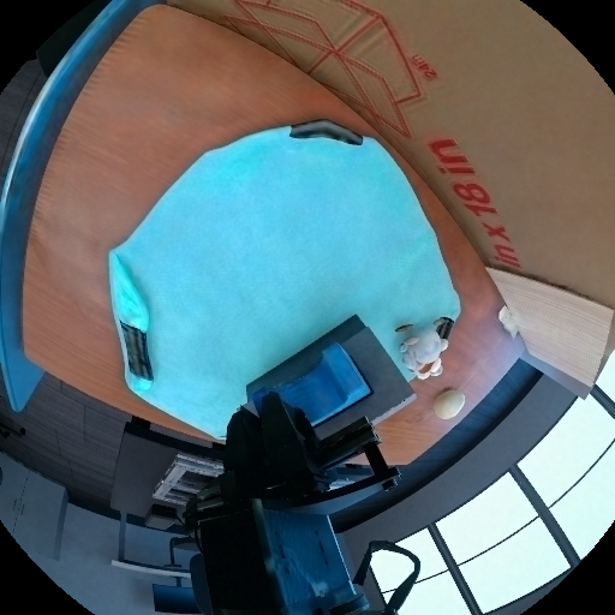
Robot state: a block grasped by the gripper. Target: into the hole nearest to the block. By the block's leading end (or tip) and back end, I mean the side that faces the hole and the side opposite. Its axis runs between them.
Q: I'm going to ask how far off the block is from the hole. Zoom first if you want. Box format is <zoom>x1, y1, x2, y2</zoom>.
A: <zoom>240, 290, 400, 450</zoom>
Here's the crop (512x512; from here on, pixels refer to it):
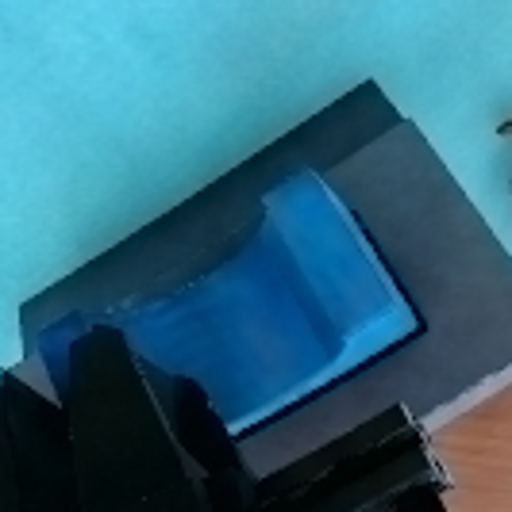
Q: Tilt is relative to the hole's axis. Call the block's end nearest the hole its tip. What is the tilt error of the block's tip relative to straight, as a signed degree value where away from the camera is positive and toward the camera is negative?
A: +7°
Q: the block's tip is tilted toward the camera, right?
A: no
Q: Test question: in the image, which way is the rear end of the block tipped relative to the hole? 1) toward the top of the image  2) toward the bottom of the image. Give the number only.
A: 2
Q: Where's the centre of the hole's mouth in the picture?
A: (262, 346)
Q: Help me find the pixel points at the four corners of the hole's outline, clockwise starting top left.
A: (115, 354), (355, 207), (430, 329), (166, 480)
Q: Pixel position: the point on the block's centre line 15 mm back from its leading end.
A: (229, 334)
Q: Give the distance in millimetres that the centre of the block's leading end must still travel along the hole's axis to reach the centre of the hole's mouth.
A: 4.2 mm
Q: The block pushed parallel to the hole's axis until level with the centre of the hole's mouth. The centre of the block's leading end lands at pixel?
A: (262, 346)
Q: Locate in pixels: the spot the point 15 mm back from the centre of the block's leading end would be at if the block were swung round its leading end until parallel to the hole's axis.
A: (223, 325)
